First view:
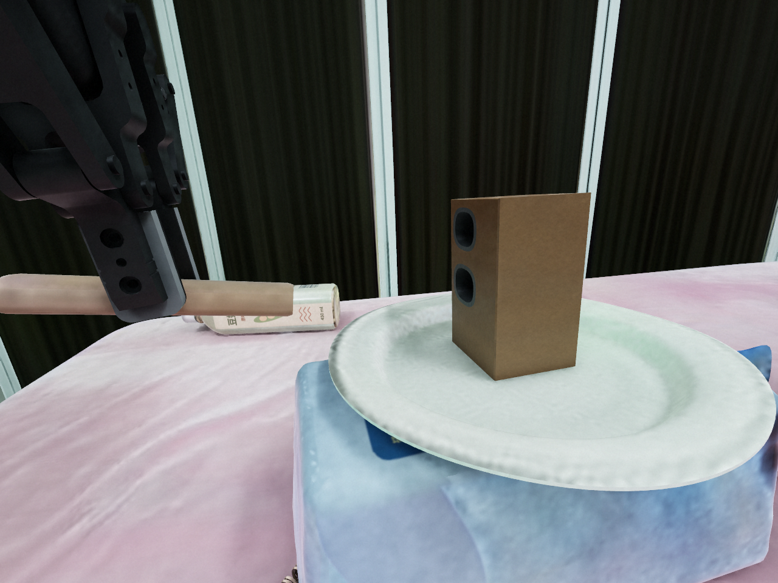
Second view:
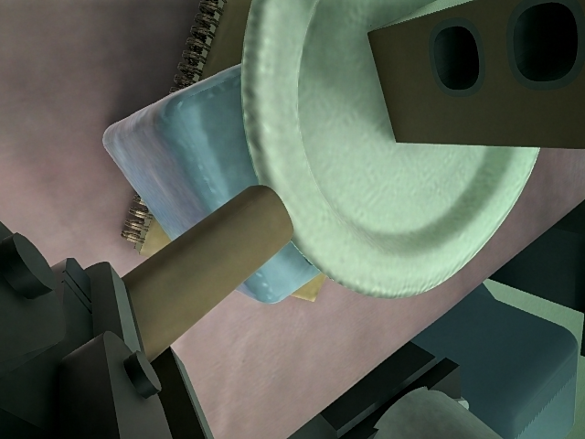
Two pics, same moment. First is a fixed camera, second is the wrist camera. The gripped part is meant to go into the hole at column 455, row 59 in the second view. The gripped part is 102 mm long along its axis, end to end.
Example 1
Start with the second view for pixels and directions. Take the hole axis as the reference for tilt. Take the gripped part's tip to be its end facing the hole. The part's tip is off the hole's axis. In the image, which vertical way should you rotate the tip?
Down
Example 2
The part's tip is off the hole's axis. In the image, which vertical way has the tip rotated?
Up
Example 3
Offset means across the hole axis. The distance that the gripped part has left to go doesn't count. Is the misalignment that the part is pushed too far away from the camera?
No
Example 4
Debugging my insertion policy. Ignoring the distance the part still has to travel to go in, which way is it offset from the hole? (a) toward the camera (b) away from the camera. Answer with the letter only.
a
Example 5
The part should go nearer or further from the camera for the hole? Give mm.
Further, 1.6 mm.
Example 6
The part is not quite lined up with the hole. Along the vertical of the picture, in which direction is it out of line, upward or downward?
Downward
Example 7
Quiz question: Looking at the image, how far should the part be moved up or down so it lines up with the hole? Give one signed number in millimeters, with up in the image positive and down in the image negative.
+11.2 mm
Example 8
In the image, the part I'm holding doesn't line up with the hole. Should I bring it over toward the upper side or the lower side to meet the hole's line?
upper
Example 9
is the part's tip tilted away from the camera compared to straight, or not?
yes
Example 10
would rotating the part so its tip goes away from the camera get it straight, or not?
no
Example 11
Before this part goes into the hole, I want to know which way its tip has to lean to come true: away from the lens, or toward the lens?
Toward the lens
